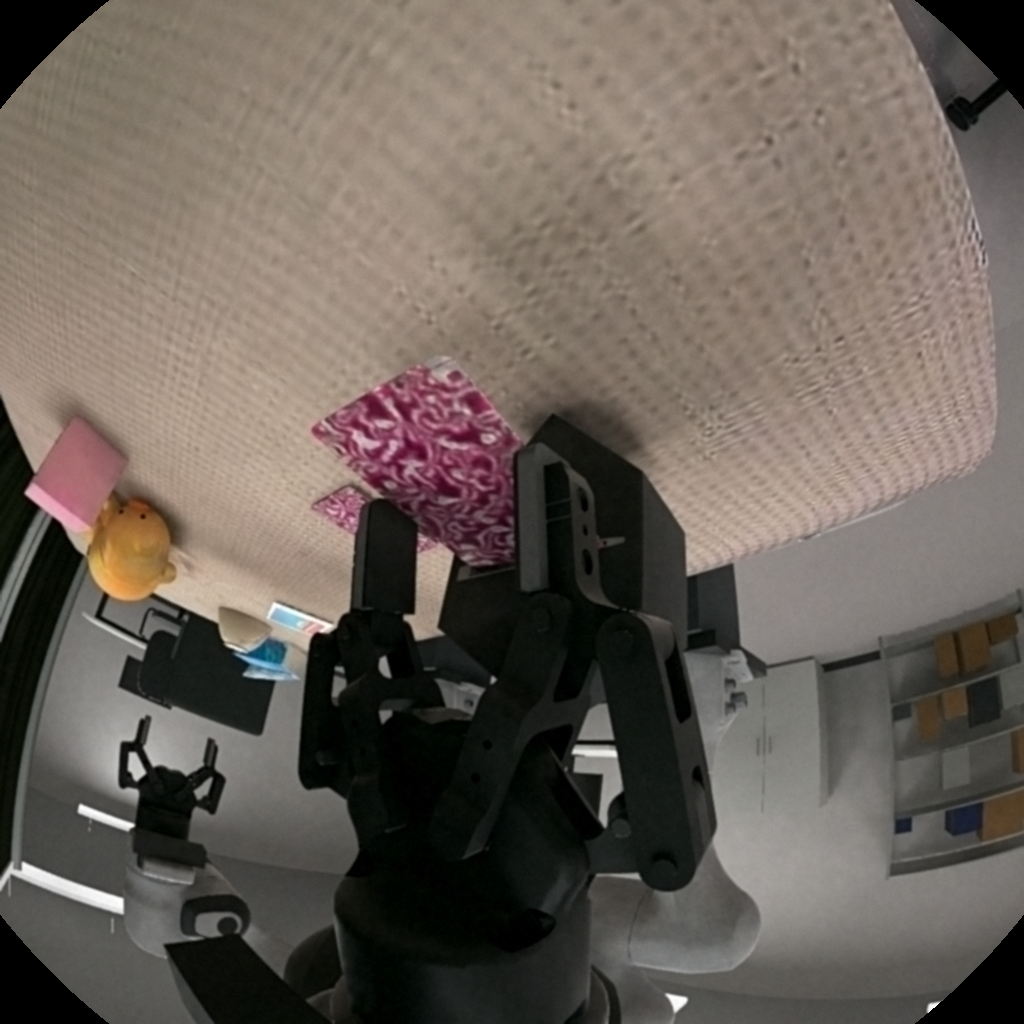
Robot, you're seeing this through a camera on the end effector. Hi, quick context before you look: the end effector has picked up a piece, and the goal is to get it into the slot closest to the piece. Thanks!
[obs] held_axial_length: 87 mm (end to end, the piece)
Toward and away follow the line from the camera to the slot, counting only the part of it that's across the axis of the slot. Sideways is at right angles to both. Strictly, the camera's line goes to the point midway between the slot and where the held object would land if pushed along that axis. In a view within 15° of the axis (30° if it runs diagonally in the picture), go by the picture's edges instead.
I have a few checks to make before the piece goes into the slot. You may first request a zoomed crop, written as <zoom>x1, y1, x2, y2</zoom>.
<zoom>290, 210, 730, 650</zoom>
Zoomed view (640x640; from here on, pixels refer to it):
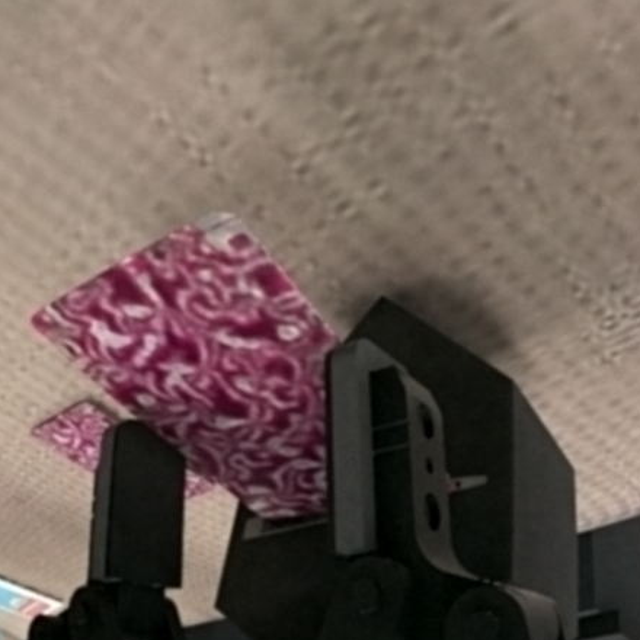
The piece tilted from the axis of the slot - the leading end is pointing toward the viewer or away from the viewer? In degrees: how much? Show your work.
Leading end at (355, 506)
50 mm back along its center line: (233, 390)
If it were straight, that would be at (219, 403)
The difference has a component of 2.5 px toward the viewer
At about 2.4 px/mm, that's 2.5 / 2.4 = 1.0 mm
Its back end leans asin(1.0 / 50) = 1° that way, so its leading end points away from the viewer
So: away, 1°
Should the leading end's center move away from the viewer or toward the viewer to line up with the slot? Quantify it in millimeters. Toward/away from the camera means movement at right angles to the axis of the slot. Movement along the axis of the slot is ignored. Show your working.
Leading end at (355, 506), slot at (351, 502)
Gap along the axis ≈ 1.8 mm
Pushed straight in, it lands at (359, 509)
Its miss has a component of 9.9 px toward the viewer
Scale that way ≈ 2.71 px/mm
Offset = 9.9 / 2.71 = 3.7 mm
So: away, 3.7 mm
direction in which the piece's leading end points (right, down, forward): [0.54, 0.55, 0.64]
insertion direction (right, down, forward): [0.60, 0.49, 0.63]
